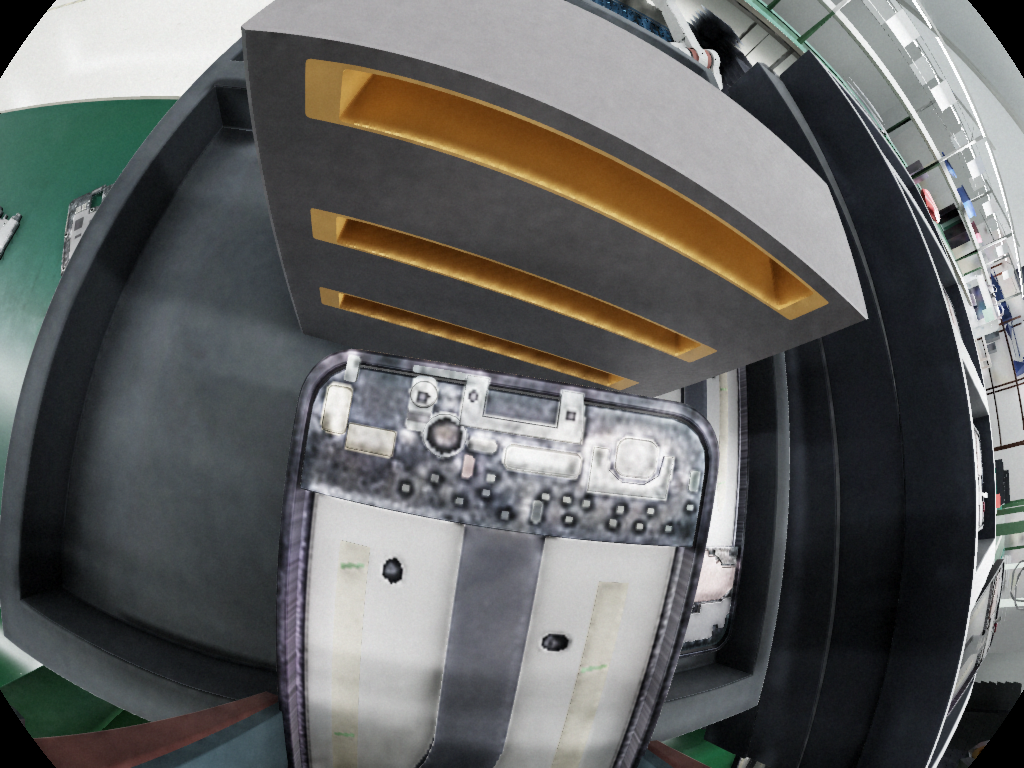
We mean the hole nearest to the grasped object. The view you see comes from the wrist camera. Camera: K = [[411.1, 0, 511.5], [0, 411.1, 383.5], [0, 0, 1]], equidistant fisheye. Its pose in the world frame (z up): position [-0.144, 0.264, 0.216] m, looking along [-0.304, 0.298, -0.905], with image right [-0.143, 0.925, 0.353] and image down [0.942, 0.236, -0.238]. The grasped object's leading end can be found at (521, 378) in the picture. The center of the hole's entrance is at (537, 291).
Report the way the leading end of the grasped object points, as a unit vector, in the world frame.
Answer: [-0.99, -0.04, 0.15]
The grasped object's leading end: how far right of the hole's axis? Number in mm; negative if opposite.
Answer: -0.3
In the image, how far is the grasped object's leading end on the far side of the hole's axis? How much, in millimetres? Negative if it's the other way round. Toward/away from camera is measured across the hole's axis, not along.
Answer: 0.6
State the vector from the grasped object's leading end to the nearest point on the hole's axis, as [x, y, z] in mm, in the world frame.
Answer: [0.0, 0.1, 0.6]
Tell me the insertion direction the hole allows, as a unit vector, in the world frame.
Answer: [-1.00, 0.02, 0.00]
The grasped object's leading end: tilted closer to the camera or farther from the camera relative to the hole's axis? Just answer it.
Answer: closer
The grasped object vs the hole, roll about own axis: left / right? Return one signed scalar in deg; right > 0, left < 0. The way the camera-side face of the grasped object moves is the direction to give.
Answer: -16
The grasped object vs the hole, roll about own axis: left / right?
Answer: left
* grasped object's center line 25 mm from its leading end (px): (498, 523)
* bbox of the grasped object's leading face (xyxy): [332, 344, 704, 409]
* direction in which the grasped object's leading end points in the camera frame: [0.16, -0.98, 0.15]
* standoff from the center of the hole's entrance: 17.2 mm
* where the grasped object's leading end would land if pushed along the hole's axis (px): (535, 292)
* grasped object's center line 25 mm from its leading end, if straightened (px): (497, 525)
